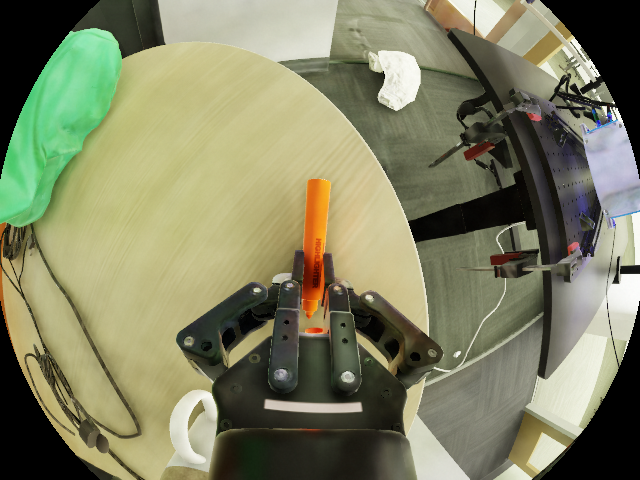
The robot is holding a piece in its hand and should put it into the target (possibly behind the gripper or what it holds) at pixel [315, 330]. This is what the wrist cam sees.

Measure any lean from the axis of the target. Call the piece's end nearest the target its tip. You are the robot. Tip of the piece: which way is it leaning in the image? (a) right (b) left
b

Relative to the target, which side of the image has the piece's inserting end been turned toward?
Left

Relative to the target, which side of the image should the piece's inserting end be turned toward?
Right

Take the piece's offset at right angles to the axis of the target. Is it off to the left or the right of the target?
left

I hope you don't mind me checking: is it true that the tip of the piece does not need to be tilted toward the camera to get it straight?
No
